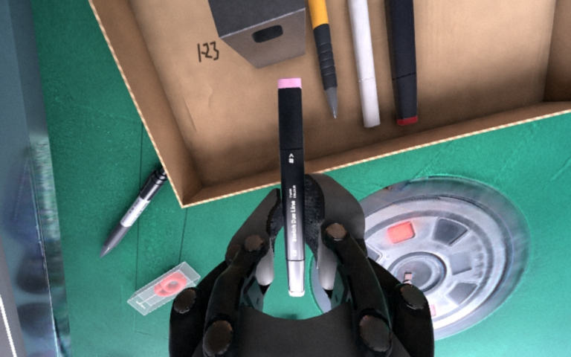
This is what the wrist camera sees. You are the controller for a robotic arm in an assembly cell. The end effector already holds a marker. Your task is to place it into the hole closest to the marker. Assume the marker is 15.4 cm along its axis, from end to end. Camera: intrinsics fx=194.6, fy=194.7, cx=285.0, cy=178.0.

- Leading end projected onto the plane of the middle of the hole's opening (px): [279, 31]
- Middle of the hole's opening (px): [267, 34]
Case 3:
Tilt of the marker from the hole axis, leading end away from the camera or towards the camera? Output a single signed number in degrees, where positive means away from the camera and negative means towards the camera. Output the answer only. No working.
-1
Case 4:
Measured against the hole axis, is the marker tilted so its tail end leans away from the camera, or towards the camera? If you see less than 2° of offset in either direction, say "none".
none
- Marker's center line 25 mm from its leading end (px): [291, 126]
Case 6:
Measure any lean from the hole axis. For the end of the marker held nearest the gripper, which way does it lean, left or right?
left
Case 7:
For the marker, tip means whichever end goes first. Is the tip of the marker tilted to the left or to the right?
The tip is tilted to the right.
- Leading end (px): [289, 78]
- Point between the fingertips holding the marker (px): [292, 190]
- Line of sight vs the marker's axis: 83°
